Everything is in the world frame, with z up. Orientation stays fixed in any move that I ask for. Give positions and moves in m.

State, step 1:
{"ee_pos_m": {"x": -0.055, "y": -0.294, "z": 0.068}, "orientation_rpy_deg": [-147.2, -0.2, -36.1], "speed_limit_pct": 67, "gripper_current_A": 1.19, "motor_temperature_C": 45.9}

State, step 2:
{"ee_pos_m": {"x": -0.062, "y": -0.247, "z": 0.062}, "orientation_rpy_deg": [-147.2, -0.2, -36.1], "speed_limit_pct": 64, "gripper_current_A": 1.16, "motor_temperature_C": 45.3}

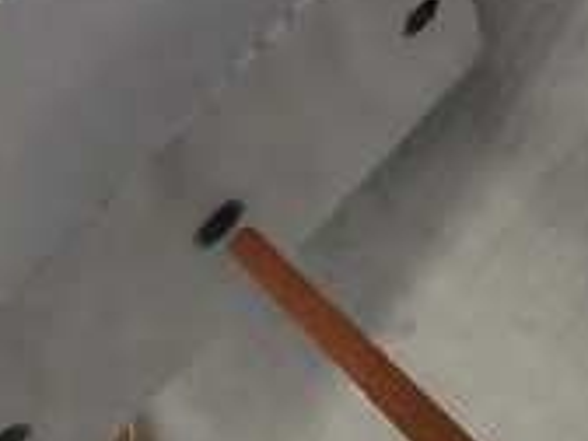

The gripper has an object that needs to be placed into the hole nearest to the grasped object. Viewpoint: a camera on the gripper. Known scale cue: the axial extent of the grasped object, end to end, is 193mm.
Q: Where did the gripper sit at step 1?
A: {"x": -0.055, "y": -0.294, "z": 0.068}
